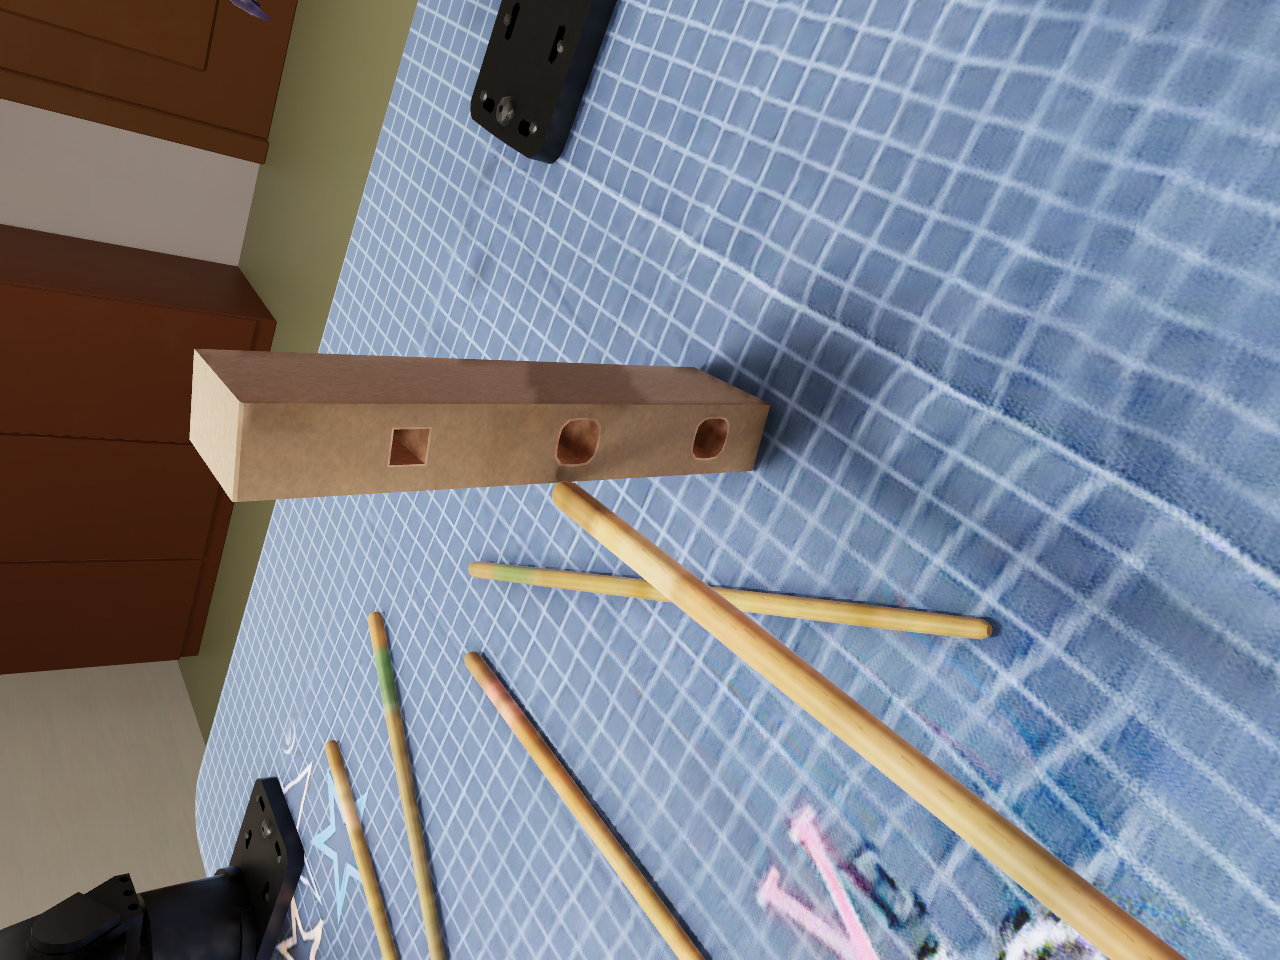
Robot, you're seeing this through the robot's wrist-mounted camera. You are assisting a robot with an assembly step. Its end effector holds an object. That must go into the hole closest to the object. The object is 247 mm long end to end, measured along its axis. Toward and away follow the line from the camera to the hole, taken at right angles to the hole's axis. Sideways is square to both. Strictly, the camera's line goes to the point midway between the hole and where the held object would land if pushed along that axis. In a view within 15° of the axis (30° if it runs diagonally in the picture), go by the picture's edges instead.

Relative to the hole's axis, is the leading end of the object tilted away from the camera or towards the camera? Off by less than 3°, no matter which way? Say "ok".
ok
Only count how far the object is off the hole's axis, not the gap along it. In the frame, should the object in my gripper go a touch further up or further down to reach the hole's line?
up
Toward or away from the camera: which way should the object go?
Away from the camera
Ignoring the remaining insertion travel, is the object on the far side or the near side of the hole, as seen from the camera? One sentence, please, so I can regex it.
It is on the near side.
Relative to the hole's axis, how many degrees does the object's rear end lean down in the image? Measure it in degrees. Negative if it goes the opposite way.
1
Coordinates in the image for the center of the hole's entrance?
(578, 442)
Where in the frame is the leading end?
(560, 490)
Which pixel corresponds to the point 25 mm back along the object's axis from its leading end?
(613, 532)
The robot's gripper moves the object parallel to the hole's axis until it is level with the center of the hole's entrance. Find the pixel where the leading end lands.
(543, 477)
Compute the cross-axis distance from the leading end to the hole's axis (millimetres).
13.3
